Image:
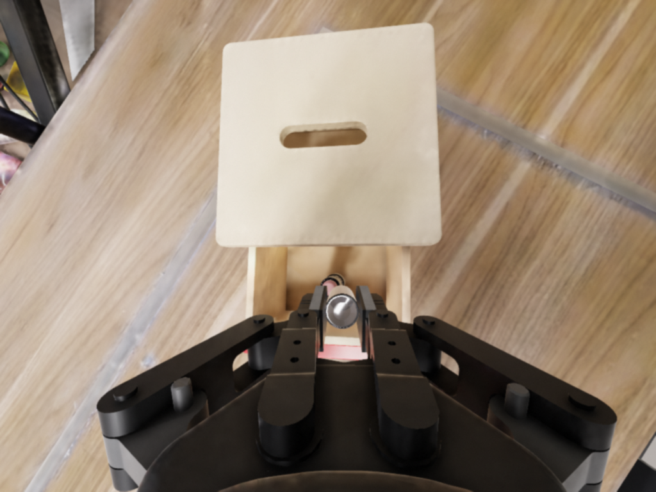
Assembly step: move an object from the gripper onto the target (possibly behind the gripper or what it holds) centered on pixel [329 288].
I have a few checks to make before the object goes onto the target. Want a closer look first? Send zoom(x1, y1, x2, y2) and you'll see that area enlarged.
zoom(280, 240, 380, 340)
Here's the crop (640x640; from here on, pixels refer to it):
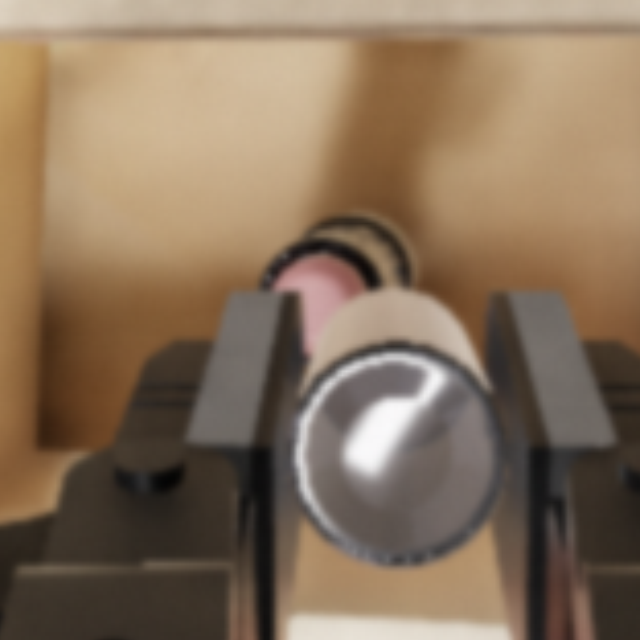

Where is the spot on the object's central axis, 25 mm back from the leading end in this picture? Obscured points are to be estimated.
(394, 401)

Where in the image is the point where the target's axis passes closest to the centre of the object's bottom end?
(312, 309)

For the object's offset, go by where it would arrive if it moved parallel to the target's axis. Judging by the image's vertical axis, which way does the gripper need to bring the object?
Up

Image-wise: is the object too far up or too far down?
Too far down

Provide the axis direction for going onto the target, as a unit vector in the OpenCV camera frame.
[0.11, 0.09, 0.99]

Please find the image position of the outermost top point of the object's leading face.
(392, 288)

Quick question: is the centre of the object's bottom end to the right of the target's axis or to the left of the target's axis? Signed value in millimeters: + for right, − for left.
9.3

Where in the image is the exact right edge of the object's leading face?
(474, 370)

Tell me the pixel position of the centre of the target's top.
(315, 308)

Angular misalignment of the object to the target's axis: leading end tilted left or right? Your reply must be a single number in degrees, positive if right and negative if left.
-4

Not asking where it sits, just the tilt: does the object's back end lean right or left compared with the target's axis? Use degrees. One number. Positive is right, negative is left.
4

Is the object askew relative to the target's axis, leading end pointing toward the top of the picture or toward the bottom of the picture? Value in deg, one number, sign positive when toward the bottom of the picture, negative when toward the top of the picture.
0

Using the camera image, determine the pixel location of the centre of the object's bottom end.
(393, 369)

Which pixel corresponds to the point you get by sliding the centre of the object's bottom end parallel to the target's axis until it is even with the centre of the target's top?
(394, 367)

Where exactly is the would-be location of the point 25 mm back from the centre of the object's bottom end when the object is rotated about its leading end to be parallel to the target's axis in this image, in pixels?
(377, 398)
